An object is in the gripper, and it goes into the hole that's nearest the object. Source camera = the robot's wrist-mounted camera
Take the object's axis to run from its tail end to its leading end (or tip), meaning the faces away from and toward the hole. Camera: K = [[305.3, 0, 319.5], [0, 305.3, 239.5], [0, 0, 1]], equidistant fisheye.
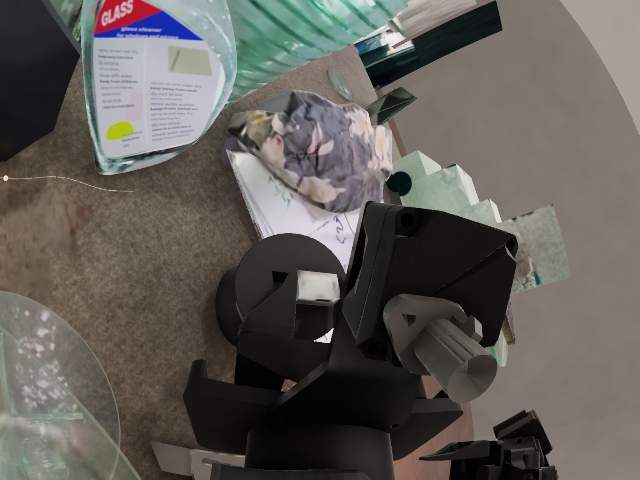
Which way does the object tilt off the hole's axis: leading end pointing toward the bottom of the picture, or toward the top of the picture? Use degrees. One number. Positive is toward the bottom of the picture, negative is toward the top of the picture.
+5

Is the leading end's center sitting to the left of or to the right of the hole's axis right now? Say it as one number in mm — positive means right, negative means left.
+12.3

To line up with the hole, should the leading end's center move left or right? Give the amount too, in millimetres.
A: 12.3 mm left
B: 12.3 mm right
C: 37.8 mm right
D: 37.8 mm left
A

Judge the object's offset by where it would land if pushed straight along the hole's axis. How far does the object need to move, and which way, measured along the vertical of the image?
6.5 mm toward the top

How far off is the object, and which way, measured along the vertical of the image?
6.5 mm toward the bottom
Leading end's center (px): (313, 293)
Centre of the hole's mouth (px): (292, 285)
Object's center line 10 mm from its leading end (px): (316, 288)
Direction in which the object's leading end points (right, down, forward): [-0.22, 0.48, 0.85]
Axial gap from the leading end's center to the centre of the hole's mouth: 7.3 mm
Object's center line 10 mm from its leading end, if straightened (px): (316, 289)
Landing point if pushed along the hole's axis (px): (311, 296)
